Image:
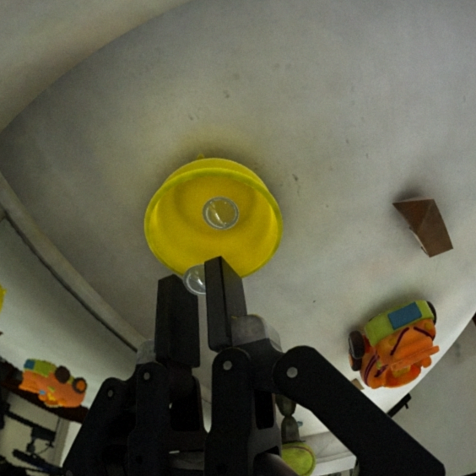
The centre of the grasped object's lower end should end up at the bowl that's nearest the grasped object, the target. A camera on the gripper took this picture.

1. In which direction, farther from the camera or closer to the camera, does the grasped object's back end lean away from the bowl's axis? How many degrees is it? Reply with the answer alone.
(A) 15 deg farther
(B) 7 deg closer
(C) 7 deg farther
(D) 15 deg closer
C

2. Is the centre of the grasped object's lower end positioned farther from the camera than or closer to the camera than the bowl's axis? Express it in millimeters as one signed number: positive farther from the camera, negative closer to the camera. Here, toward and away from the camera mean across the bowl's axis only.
20

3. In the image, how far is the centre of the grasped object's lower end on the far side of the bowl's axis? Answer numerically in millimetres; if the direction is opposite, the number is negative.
20

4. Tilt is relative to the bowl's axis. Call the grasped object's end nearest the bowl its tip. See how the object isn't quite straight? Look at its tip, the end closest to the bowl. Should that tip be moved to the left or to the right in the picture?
Right

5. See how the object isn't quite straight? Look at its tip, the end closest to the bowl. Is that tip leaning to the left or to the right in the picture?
Left

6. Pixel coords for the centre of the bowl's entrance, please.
(213, 236)

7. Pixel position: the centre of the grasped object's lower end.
(205, 274)

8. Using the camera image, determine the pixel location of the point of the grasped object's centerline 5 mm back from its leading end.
(205, 283)

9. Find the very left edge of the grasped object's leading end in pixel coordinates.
(184, 274)

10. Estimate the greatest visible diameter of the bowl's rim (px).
128

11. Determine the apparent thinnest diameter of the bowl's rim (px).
103

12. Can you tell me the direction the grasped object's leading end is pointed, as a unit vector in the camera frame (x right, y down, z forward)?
[-0.02, -0.67, 0.74]

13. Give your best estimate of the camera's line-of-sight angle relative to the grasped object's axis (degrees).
53

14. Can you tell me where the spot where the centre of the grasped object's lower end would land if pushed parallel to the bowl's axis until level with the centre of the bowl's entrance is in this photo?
(205, 269)
